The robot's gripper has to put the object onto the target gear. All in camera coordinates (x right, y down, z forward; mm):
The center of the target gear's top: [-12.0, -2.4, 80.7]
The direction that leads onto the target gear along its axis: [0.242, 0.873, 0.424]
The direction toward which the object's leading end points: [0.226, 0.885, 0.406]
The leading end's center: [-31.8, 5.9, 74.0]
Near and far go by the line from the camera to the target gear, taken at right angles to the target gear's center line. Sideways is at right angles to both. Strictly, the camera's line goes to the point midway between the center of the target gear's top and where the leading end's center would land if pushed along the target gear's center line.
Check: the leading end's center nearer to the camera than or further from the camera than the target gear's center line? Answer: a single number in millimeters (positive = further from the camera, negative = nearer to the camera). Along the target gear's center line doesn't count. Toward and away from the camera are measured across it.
-1
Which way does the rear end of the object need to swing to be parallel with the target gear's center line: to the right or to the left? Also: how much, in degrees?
Left, 1.3°
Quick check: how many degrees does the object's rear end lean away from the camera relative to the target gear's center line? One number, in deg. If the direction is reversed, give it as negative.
0.8
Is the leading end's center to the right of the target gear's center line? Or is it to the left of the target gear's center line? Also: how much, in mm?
Left, 23 mm
